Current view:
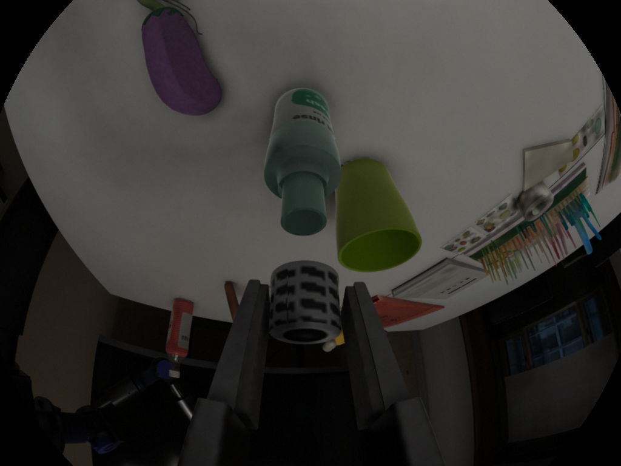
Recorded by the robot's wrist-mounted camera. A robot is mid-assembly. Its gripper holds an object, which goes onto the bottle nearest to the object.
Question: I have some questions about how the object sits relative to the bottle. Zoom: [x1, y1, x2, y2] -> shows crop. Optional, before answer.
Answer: [210, 160, 440, 390]
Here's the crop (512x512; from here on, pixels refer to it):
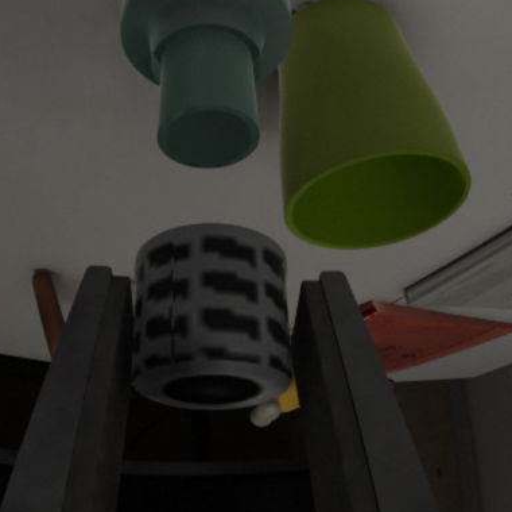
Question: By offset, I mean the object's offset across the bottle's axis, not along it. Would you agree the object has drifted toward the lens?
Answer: No
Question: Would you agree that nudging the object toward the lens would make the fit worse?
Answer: No
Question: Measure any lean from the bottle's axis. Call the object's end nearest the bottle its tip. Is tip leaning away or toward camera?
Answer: away
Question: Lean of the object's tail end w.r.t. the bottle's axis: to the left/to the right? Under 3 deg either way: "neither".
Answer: neither
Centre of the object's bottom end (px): x=211, y=267
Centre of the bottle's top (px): x=208, y=139
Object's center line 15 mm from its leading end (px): x=211, y=344
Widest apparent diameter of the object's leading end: 151 px
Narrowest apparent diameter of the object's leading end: 80 px
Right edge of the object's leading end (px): x=286, y=266
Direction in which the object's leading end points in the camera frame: [-0.02, -0.72, 0.69]
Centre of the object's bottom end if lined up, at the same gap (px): x=210, y=251
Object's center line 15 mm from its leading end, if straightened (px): x=213, y=348
